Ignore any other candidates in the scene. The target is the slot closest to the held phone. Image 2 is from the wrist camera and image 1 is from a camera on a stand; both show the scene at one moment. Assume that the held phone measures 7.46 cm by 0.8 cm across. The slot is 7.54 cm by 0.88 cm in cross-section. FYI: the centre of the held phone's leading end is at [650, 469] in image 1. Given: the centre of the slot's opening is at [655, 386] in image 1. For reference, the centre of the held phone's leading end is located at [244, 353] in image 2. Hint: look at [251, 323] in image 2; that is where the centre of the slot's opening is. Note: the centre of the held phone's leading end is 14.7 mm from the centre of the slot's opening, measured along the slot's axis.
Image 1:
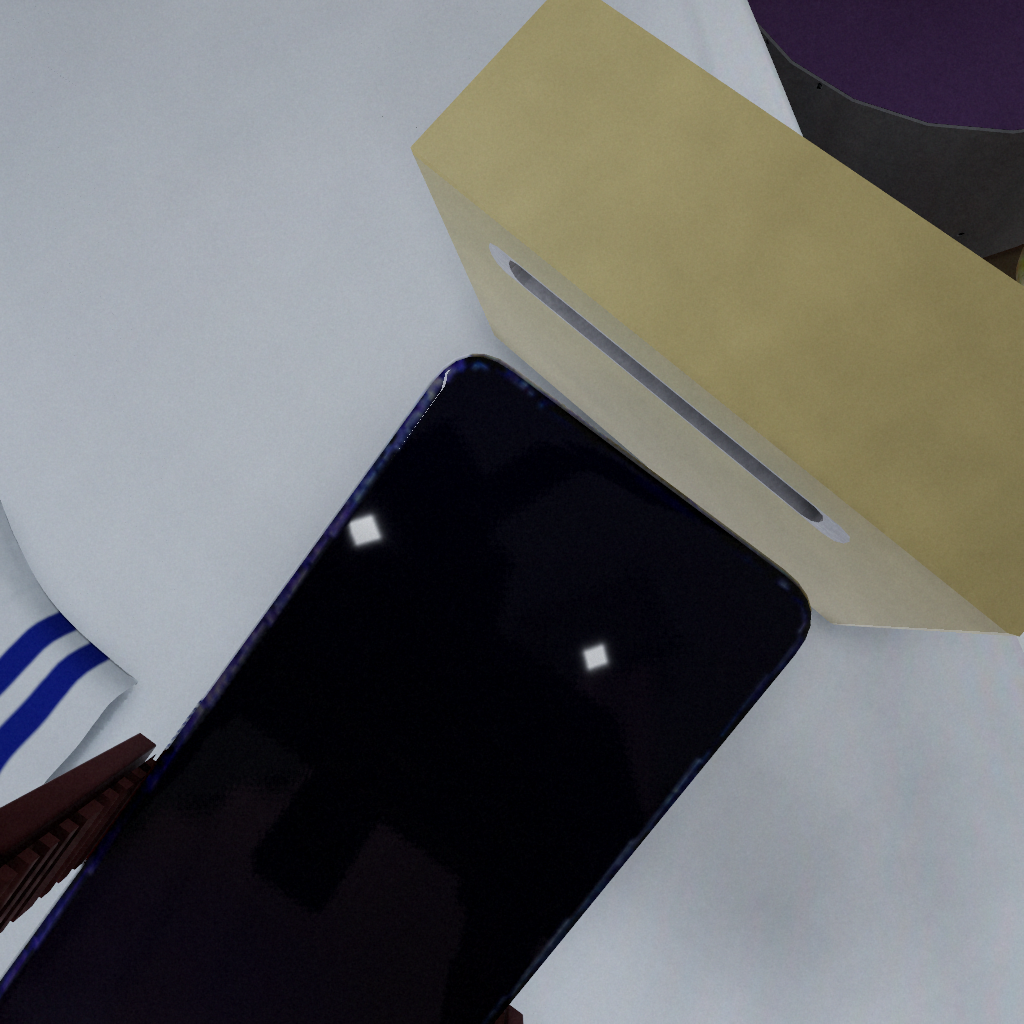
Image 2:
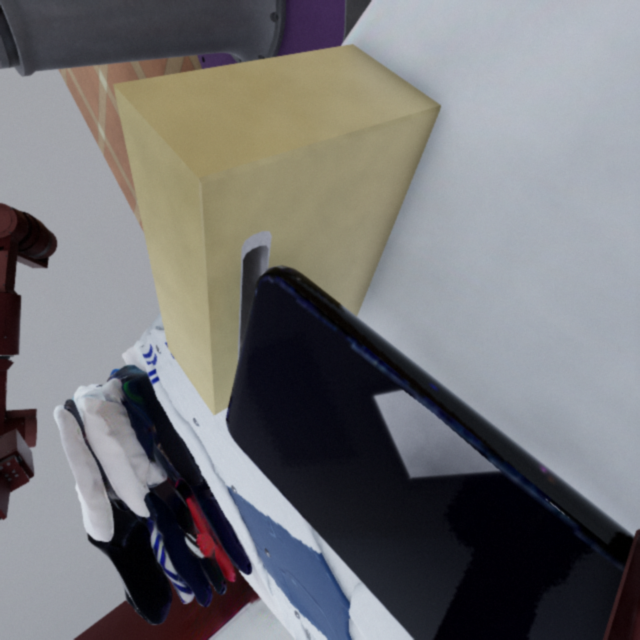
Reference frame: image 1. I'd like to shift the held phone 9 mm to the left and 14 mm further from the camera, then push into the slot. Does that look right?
No. Swing the held phone's tail end 5° to the left and 5° nearer to the camera, pivoting on its leading end. Turn it 13° anticlockwise, as seen from its tail end. Then make that move, and guide it straight in.
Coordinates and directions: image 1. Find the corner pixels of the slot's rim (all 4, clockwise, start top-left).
[506, 255], [828, 518], [813, 524], [513, 277]
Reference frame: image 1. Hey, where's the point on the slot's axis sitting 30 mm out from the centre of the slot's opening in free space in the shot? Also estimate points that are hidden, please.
[545, 504]
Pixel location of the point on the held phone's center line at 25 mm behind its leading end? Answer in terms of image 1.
[558, 589]
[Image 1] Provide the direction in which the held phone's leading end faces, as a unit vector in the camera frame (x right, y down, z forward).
[0.60, -0.80, -0.09]
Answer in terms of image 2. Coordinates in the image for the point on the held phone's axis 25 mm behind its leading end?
[301, 408]
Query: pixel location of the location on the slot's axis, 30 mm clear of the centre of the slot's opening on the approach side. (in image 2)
[302, 387]
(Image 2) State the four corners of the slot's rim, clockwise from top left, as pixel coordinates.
[243, 252], [269, 242], [256, 369], [238, 380]
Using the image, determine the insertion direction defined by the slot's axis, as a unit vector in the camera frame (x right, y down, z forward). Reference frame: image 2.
[-0.62, -0.69, 0.38]
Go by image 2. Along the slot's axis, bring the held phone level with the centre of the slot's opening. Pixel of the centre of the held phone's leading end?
[219, 320]
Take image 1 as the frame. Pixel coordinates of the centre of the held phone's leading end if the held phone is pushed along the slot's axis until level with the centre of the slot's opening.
[711, 403]
